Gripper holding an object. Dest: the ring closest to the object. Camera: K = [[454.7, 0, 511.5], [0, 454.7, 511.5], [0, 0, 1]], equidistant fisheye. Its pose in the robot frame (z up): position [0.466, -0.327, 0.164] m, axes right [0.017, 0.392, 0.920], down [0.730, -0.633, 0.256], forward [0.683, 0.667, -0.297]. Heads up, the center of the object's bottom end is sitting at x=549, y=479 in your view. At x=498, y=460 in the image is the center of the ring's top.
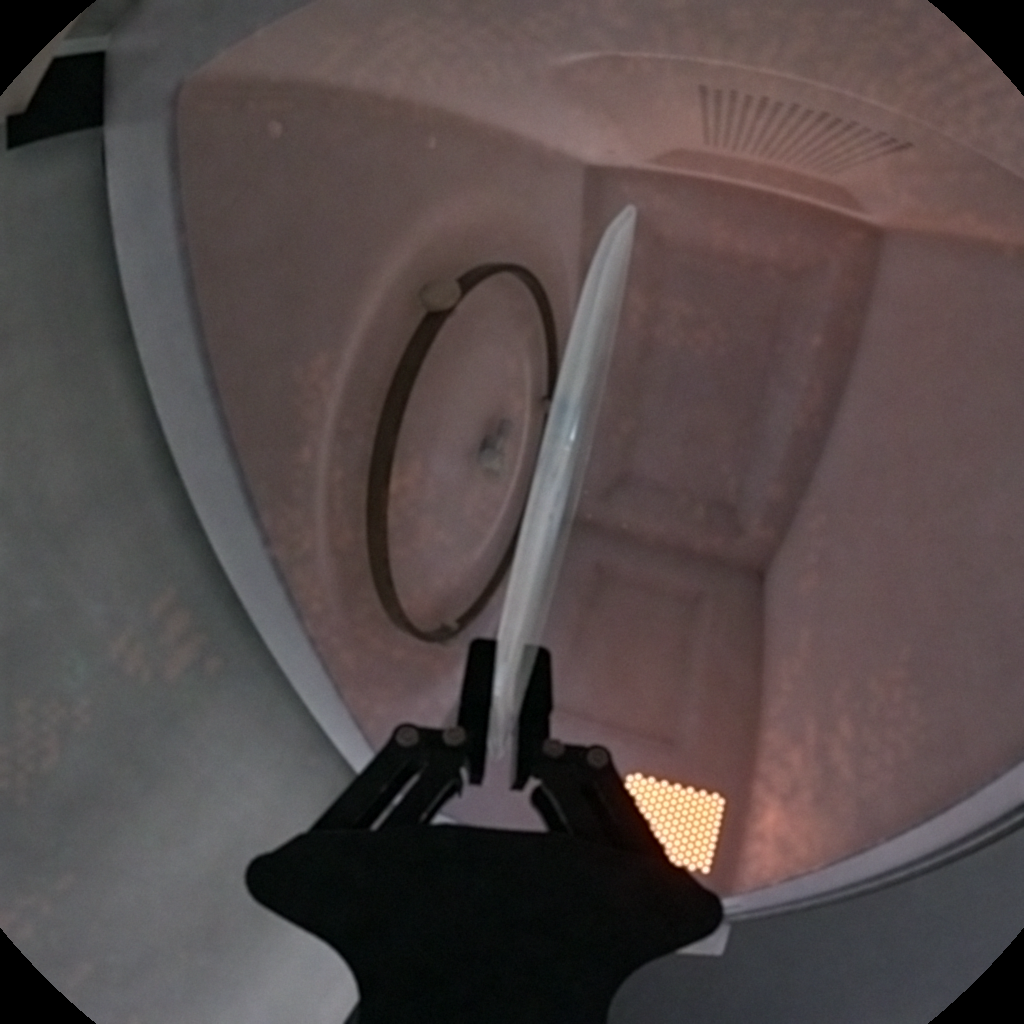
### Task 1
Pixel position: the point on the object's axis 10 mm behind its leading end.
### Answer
x=570, y=484
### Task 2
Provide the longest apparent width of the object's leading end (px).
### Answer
491
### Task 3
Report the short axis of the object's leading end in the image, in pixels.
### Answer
24
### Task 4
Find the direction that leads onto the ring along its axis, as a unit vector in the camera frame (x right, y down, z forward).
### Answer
[-0.92, -0.26, 0.30]
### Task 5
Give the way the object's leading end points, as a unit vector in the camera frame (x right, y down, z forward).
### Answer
[-0.96, -0.24, 0.10]
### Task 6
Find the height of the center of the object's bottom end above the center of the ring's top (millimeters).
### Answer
25.9
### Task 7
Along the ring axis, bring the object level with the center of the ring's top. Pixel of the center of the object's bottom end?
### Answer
x=497, y=466
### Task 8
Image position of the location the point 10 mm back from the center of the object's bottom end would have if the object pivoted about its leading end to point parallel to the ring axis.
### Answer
x=570, y=484
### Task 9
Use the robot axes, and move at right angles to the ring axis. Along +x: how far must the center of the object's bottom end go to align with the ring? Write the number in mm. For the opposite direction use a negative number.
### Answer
-2.6
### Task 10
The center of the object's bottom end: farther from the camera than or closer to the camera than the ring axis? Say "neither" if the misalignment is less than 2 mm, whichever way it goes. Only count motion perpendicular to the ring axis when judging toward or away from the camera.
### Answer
neither
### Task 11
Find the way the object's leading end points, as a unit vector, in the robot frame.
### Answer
[-0.13, -0.16, -0.98]
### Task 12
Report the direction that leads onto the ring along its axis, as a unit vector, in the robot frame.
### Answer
[0.00, 0.00, -1.00]
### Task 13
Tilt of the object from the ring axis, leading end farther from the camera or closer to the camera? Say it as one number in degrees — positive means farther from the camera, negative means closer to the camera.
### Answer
-12
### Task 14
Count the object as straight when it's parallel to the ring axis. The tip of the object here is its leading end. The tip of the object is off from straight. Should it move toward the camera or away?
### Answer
away
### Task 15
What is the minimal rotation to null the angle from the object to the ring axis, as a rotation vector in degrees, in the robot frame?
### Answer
[9, -7, 0]
